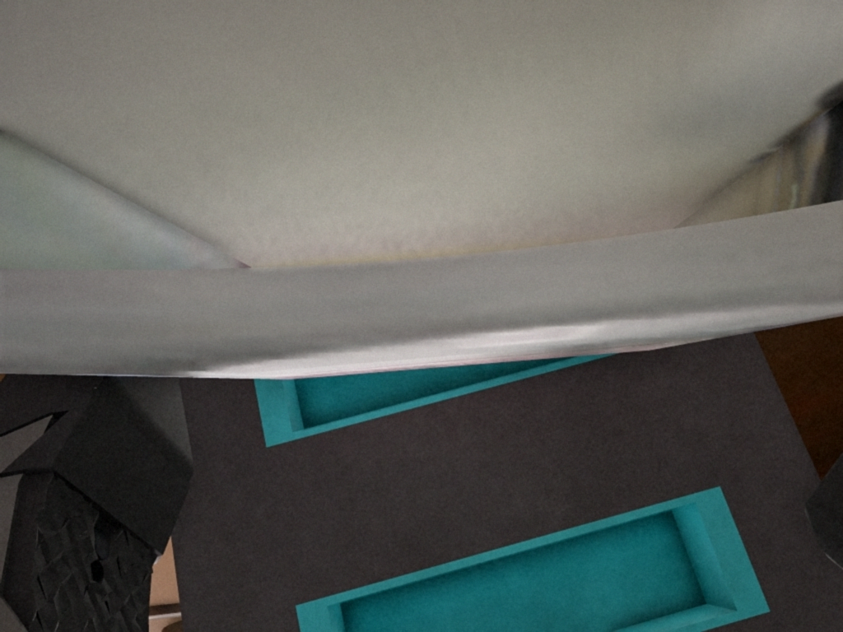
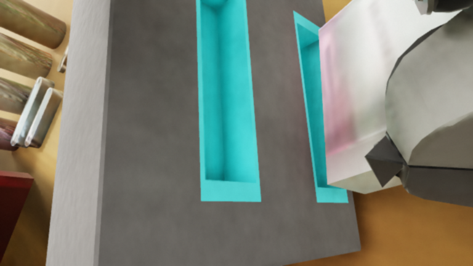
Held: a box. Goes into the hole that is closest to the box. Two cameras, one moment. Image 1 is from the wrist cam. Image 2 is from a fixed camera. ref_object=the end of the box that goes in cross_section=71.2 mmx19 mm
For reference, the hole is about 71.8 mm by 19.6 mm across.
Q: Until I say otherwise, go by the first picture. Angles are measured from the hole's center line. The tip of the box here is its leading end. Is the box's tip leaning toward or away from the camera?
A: It's leaning away from the camera.
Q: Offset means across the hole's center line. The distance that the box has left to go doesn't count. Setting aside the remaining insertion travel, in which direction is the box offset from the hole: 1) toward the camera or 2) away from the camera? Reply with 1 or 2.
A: 2
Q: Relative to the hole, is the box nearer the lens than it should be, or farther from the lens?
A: Farther
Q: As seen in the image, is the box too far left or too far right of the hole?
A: Too far right
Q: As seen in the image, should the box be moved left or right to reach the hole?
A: Left
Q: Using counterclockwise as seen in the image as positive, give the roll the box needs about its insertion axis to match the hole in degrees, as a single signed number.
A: 11
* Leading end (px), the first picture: [463, 316]
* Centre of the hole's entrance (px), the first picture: [452, 341]
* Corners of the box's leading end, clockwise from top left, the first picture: [283, 284], [638, 254], [649, 350], [289, 379]
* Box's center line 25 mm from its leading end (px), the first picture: [466, 301]
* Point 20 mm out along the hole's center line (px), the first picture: [453, 309]
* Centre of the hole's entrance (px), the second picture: [319, 103]
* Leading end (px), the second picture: [339, 105]
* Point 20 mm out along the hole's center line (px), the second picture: [364, 87]
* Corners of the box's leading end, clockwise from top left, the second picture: [318, 30], [348, 45], [364, 194], [327, 184]
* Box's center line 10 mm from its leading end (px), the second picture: [359, 94]
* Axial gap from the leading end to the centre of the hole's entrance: 7.7 mm
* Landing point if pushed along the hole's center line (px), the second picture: [323, 110]
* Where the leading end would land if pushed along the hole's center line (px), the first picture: [462, 328]
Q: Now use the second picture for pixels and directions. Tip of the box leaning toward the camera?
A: No
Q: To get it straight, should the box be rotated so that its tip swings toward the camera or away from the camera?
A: Toward the camera
